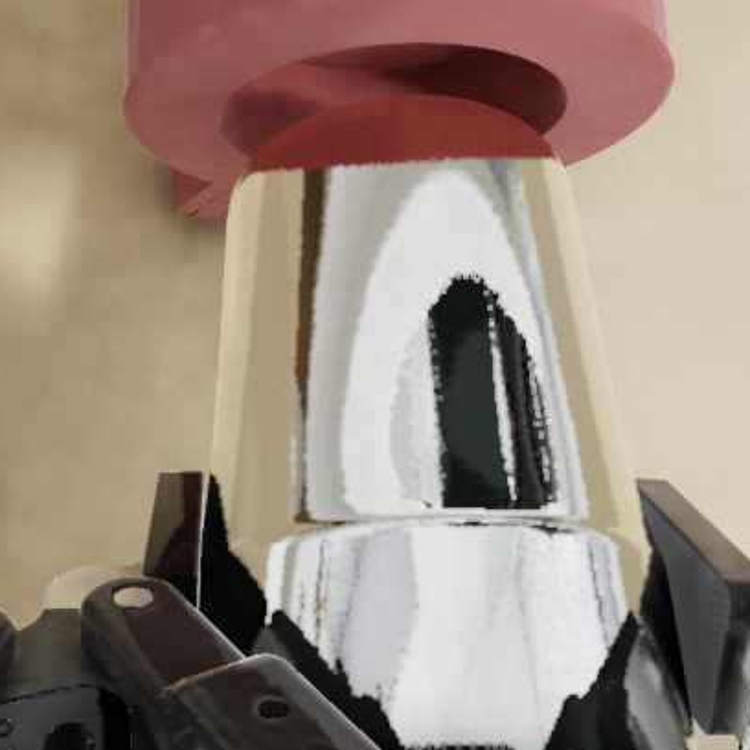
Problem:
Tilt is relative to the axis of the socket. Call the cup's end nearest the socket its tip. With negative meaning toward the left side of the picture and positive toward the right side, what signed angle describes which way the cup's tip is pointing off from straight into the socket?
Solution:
-2°
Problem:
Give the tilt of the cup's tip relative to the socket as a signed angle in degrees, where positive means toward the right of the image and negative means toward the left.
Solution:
-2°
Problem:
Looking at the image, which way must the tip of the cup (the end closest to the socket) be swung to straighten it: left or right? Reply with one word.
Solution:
right
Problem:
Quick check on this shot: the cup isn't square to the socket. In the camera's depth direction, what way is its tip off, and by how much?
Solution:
Away from the camera, 15°
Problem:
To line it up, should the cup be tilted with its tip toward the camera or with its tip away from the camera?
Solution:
Tilt it 15° with its tip toward the camera.
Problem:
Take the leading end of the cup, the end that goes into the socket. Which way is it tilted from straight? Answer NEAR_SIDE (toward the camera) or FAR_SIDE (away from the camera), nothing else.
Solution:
FAR_SIDE
